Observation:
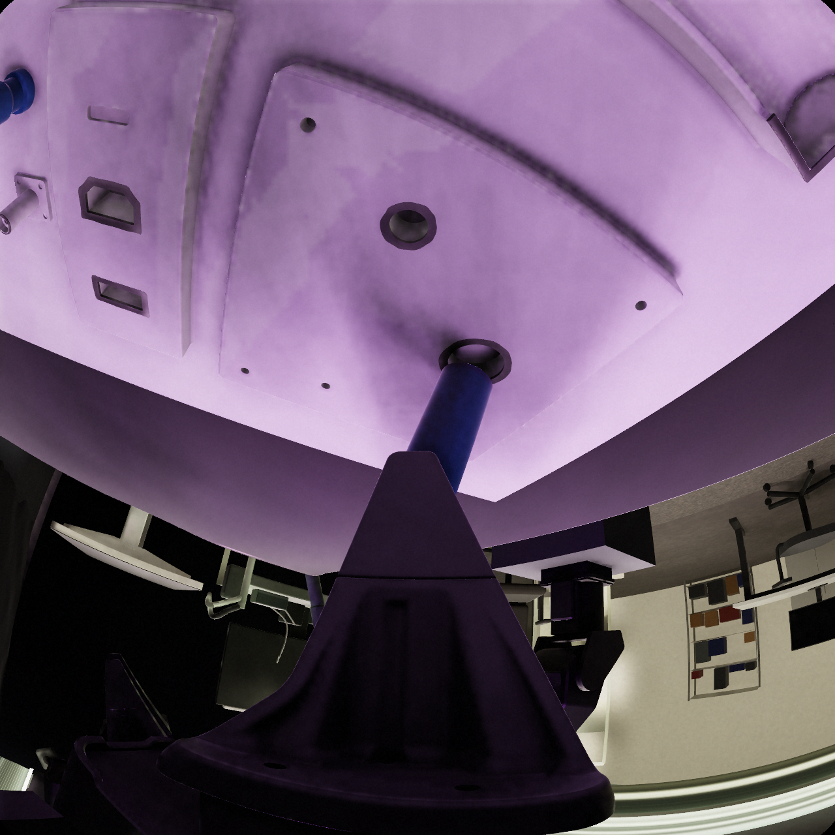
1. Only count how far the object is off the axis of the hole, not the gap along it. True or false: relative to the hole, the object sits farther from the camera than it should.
True
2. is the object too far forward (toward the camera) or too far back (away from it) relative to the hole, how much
too far back, 2.5 mm
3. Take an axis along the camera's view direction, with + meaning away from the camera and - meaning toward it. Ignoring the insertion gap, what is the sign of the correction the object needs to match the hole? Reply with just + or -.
-
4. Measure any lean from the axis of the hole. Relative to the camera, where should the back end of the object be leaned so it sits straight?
Away from the camera
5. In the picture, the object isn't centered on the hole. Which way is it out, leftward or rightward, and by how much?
Leftward, 2.7 mm
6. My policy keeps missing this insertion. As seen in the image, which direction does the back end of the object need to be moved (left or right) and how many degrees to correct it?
Right, 15 degrees
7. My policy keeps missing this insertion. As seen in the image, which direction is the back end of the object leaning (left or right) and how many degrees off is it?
Left, 15 degrees
